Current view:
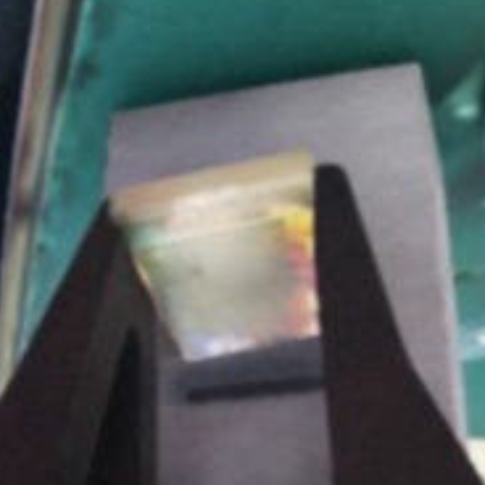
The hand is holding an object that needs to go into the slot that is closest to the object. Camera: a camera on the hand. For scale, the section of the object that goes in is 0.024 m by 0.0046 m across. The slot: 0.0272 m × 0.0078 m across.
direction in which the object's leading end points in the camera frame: [0.19, 0.55, 0.81]
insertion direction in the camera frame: [0.24, 0.42, 0.87]
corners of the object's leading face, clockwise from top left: (183, 337), (348, 304), (353, 331), (185, 365)
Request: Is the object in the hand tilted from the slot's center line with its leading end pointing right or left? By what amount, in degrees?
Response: left, 3°
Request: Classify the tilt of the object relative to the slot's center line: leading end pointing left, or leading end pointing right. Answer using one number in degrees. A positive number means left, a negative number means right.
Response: 3
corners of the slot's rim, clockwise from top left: (157, 358), (335, 337), (337, 388), (156, 407)
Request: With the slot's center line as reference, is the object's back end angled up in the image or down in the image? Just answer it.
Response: up
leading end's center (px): (266, 334)
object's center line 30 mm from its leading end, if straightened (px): (201, 232)
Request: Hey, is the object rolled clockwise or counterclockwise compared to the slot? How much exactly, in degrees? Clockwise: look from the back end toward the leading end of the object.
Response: counterclockwise, 7°
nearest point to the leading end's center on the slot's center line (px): (231, 355)
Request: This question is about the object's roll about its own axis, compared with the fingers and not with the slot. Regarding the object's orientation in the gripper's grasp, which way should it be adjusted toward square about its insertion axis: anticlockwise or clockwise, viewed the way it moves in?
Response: Clockwise
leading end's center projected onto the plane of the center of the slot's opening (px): (278, 352)
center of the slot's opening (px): (244, 373)
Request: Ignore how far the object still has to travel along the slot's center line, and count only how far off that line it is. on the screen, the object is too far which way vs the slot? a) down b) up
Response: b
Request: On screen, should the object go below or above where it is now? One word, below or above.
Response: below
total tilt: 9°
